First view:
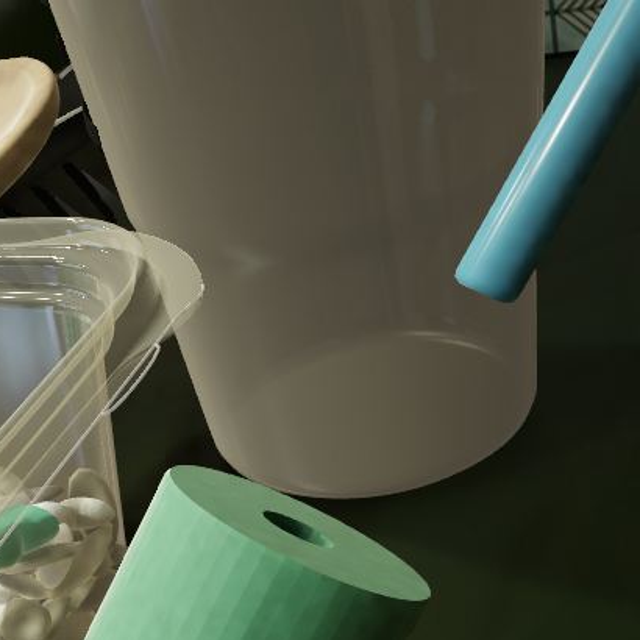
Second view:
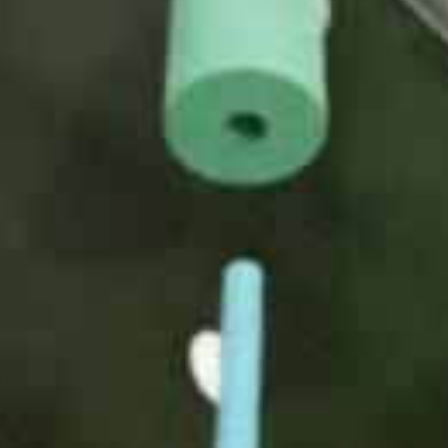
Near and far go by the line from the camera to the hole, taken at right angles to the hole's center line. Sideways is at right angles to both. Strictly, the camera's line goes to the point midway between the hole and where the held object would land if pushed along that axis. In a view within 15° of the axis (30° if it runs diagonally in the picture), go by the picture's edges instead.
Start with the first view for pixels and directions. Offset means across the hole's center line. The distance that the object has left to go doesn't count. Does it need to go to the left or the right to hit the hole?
left

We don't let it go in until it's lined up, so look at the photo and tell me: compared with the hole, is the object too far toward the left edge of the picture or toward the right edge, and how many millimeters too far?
Toward the right edge, 5.3 mm

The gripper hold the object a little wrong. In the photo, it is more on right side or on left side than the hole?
Right side

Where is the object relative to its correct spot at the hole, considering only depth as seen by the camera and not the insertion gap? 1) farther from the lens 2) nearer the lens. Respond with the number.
1

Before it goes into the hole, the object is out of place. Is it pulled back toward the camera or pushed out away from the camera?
Pushed out
